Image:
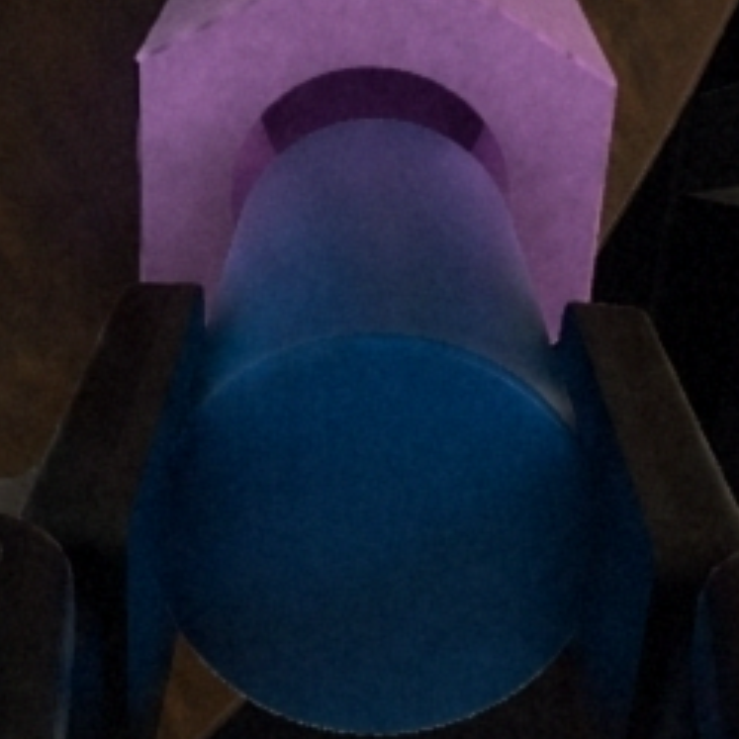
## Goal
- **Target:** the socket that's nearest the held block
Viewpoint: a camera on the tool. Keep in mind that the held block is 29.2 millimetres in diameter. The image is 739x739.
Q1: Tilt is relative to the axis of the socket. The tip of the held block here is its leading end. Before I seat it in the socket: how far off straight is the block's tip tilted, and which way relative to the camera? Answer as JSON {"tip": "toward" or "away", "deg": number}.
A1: {"tip": "away", "deg": 6}
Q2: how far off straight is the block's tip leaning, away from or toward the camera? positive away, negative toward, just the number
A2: +6°
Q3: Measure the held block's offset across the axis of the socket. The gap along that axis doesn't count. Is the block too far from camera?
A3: Yes
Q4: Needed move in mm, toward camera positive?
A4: 3.8 mm
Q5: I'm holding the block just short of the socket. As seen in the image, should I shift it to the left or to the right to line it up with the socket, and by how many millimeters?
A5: To the left, 0.6 mm
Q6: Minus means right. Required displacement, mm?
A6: 0.6 mm
